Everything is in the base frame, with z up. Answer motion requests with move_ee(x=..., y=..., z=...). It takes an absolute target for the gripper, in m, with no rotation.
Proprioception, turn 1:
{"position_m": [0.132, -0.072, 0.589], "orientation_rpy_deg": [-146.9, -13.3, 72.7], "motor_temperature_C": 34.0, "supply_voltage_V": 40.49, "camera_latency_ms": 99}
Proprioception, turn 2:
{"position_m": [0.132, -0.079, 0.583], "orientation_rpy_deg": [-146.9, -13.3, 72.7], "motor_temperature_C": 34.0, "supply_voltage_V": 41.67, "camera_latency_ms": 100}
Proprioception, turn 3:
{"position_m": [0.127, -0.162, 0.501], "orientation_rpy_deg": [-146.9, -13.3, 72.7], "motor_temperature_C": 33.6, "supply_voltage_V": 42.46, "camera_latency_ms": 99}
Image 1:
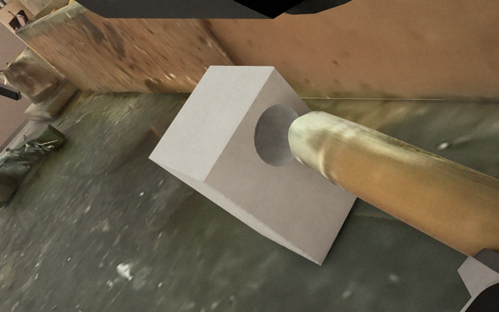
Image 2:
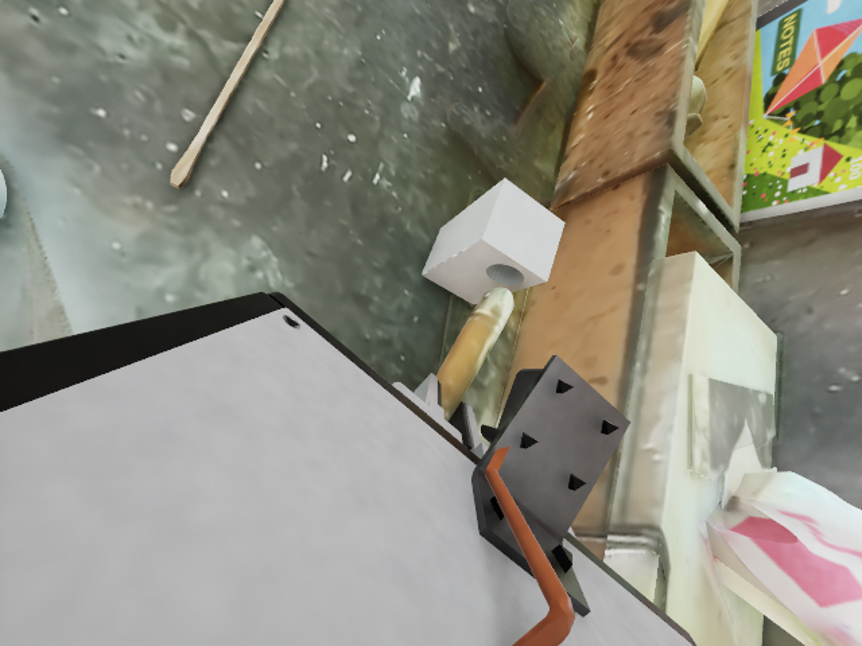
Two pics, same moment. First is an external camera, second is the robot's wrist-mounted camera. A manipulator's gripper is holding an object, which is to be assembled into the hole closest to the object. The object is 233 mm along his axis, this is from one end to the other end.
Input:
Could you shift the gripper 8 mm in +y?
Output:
move_ee(x=0.127, y=-0.154, z=0.501)

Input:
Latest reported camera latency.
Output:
99 ms
